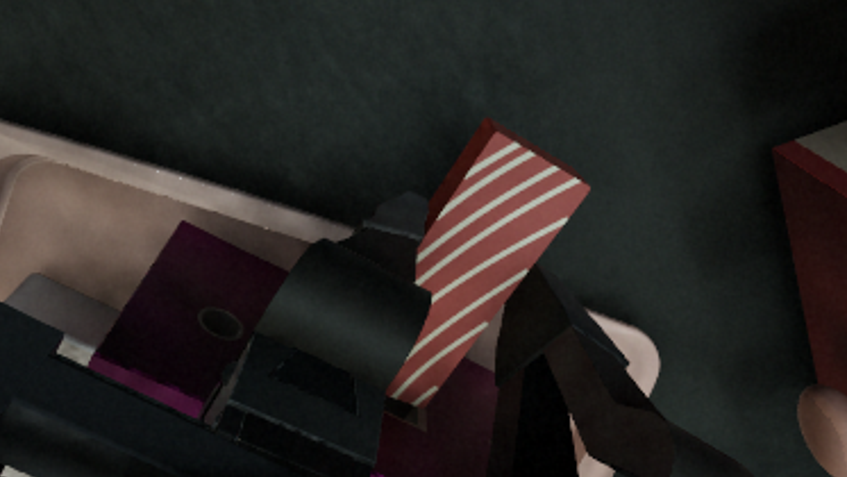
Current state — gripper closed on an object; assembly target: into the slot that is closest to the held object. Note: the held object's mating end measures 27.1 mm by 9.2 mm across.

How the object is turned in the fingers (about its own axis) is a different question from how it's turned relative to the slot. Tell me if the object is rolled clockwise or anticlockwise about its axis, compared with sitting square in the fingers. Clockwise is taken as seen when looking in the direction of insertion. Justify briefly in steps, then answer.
Across its leading end, its midline runs from (329, 364) to (420, 398)
Square in the fingers, that would run from (330, 358) to (421, 404)
So it's rolled about 10° anticlockwise
Answer: Anticlockwise
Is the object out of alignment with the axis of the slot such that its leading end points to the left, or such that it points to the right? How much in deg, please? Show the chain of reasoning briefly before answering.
Leading end at (376, 381)
50 mm back along its center line: (484, 230)
If it were straight, that would be at (480, 227)
The difference has a component of 4.4 px to the right
At about 4.3 px/mm, that's 4.4 / 4.3 = 1.0 mm
Its rear end leans asin(1.0 / 50) = 1° that way, so its leading end points to the left
Answer: 1° left
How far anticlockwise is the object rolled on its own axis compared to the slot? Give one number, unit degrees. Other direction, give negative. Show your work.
Across its leading end, its midline runs from (329, 364) to (420, 398)
Matched to the slot, that would run from (329, 359) to (421, 403)
So it's rolled about 9° anticlockwise
Answer: 9
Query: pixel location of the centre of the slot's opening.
(371, 392)
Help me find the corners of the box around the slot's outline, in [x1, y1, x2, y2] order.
[320, 358, 418, 426]
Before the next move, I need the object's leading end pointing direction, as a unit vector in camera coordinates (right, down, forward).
[-0.52, 0.77, 0.36]
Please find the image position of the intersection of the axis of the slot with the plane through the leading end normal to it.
(376, 383)
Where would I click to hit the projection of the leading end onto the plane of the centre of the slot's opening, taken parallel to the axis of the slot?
(370, 389)
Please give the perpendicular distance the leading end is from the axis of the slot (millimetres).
0.9
